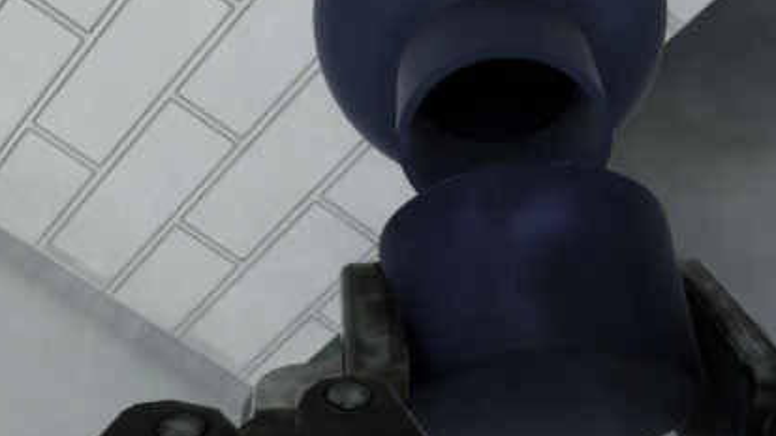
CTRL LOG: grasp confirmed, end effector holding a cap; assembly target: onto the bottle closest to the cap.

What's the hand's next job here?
Swing the cap's back end 24° closer to the camera, pivoting on its leading end. Then guide it straight on.
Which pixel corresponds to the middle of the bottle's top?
(503, 141)
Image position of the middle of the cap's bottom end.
(519, 237)
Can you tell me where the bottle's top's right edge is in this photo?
(614, 126)
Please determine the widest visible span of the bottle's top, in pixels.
216
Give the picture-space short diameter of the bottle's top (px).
179
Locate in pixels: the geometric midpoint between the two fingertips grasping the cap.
(515, 314)
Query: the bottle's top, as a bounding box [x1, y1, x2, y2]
[398, 48, 612, 227]
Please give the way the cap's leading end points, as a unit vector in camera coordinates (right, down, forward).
[-0.01, -0.80, 0.59]
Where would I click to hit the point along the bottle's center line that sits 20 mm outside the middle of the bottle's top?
(513, 209)
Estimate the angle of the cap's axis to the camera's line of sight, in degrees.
61
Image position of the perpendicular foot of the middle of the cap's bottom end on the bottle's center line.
(518, 238)
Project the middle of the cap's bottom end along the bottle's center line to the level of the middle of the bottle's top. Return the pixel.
(504, 140)
